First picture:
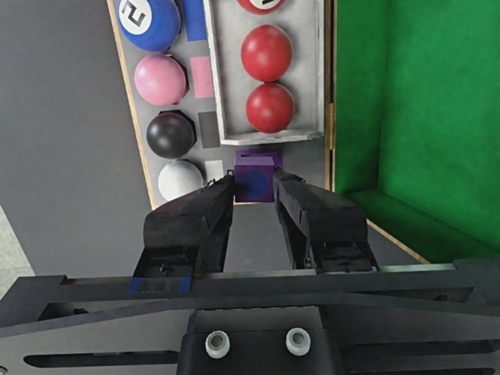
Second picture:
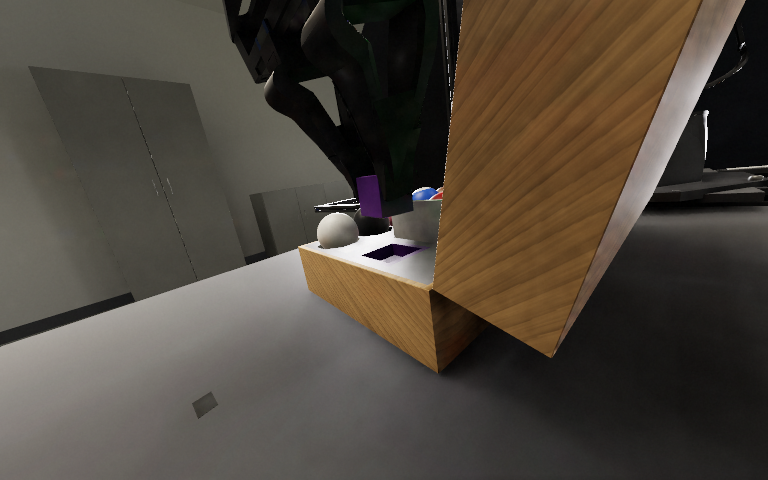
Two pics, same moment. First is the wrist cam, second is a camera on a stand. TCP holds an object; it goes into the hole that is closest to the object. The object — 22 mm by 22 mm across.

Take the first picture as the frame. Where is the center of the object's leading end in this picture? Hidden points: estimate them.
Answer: [254, 173]

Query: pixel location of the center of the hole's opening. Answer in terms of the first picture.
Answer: [260, 171]

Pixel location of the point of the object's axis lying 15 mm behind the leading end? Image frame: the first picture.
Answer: [254, 180]

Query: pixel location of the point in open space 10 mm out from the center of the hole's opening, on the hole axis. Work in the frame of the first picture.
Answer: [260, 175]

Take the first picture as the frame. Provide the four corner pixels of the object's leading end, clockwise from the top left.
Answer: [236, 156], [271, 156], [271, 190], [236, 190]

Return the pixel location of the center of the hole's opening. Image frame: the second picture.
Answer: [390, 252]

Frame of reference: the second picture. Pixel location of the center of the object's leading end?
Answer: [387, 213]

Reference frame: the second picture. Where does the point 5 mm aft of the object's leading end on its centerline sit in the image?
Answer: [386, 205]

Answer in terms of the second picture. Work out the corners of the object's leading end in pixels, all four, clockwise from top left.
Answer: [361, 216], [390, 209], [414, 211], [382, 218]

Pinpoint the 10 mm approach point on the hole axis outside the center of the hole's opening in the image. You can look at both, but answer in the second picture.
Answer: [388, 235]

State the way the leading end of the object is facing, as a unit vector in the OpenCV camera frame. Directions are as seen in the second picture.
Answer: [0.12, 0.96, 0.25]

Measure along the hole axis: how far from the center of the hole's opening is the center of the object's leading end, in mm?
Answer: 21 mm

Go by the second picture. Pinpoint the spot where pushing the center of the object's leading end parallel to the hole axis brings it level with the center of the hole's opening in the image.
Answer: [392, 248]

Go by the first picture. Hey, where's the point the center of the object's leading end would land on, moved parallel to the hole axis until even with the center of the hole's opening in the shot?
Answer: [254, 165]

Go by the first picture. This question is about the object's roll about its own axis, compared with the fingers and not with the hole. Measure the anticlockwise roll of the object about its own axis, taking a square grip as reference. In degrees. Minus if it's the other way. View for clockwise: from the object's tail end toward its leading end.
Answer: -2.3

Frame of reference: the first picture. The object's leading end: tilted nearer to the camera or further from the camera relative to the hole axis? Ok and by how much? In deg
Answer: further, 1.3°

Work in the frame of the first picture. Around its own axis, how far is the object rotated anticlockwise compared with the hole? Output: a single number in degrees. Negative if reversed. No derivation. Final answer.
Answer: -3.3

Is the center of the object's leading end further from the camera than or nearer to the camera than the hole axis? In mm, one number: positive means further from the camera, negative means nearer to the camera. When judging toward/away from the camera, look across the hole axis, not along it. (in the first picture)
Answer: -4

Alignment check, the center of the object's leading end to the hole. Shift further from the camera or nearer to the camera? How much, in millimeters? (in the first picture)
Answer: further, 4 mm
